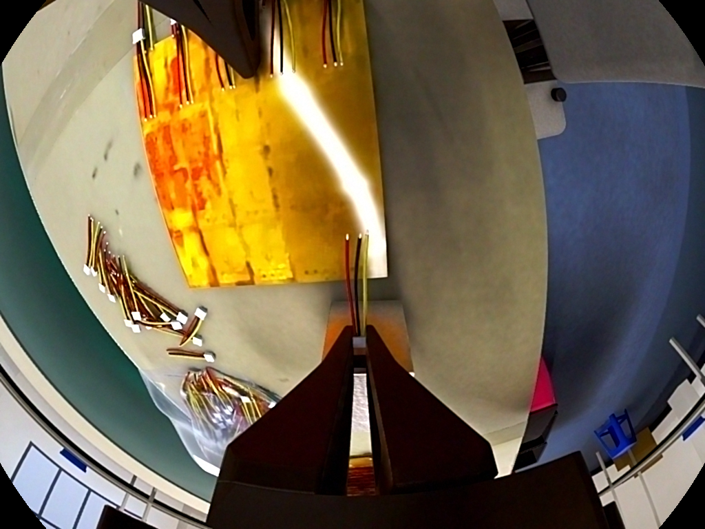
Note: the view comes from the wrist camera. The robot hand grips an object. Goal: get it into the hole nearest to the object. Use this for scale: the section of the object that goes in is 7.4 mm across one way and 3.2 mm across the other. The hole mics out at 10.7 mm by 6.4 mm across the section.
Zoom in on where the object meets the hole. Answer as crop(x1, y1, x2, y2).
crop(330, 290, 430, 390)
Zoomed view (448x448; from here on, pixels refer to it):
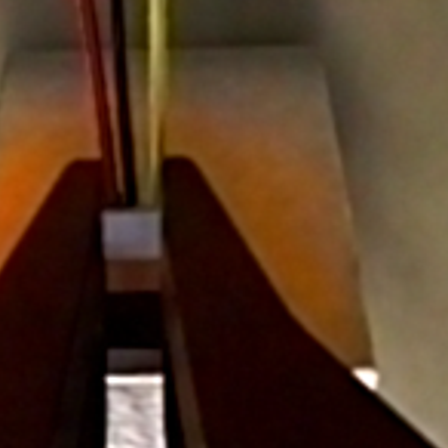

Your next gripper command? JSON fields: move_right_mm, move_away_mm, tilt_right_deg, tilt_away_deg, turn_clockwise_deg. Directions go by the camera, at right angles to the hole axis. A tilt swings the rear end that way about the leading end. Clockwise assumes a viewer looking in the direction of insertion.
{"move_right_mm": 0.4, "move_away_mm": -4.0, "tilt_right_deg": 0, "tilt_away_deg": 1, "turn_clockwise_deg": 0}

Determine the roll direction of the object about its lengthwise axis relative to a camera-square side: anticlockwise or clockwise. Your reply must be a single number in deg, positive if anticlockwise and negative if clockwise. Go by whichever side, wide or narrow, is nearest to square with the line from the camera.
-2

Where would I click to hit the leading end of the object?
(133, 250)

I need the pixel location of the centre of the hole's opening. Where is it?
(140, 319)

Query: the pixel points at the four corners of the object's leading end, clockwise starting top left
(101, 239), (165, 239), (166, 260), (100, 260)

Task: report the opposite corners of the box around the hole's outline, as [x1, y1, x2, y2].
[85, 294, 197, 344]

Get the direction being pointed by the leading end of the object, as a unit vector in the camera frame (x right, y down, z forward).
[0.04, 0.87, 0.49]

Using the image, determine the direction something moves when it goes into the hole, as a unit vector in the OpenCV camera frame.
[0.04, 0.88, 0.47]

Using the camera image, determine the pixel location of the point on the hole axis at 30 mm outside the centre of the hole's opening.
(131, 68)

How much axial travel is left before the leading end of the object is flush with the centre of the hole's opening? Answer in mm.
5.4 mm

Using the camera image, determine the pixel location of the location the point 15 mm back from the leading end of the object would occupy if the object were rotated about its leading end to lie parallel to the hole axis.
(128, 128)

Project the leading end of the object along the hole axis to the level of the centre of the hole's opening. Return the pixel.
(134, 288)
